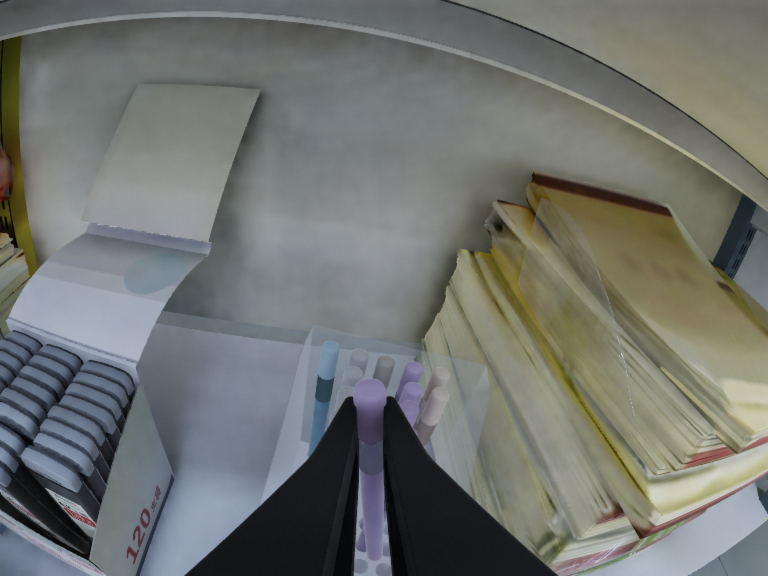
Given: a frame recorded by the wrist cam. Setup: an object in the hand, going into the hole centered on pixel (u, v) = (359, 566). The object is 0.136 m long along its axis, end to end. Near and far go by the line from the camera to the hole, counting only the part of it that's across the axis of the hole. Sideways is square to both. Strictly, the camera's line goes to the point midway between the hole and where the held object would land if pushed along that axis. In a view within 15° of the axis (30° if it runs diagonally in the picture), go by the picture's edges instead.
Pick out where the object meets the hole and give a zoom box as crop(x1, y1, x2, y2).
crop(330, 476, 430, 576)
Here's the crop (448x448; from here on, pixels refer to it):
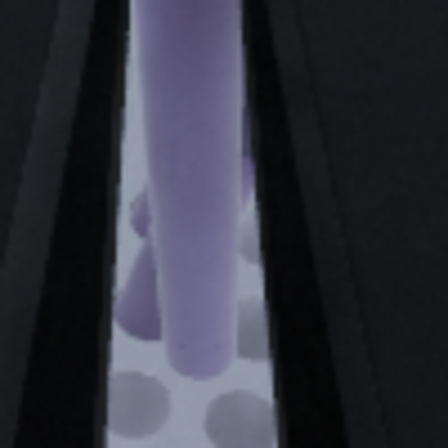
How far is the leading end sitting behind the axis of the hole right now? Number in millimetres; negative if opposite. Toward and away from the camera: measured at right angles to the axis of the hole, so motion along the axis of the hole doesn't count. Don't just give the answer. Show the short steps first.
Leading end at [200, 351], hole at [133, 403]
Gap along the axis ≈ 9.2 mm
Pushed straight in, it lands at [186, 373]
Its miss has a component of 51.2 px away from the viewer
Scale that way ≈ 7.21 px/mm
Offset = 51.2 / 7.21 = 7.1 mm
=> 7.1
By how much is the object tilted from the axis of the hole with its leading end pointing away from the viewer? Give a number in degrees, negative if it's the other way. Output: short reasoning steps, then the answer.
Leading end at [200, 351]
50 mm back along its center line: [195, 197]
If it were straight, that would be at [299, 191]
The difference has a component of 48.1 px toward the viewer
At about 8.92 px/mm, that's 48.1 / 8.92 = 5.4 mm
Its back end leans asin(5.4 / 50) = 6° that way, so its leading end points away from the viewer
=> 6
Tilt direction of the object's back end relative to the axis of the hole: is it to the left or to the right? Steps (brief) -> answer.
Leading end at [200, 351]
50 mm back along its center line: [195, 197]
If it were straight, that would be at [299, 191]
The difference has a component of 86.9 px to the left
At about 10.36 px/mm, that's 86.9 / 10.36 = 8.4 mm
Its back end leans asin(8.4 / 50) = 10° that way, so its leading end points to the right
=> left
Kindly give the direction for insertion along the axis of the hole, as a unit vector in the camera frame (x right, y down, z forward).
[-0.21, 0.84, 0.50]
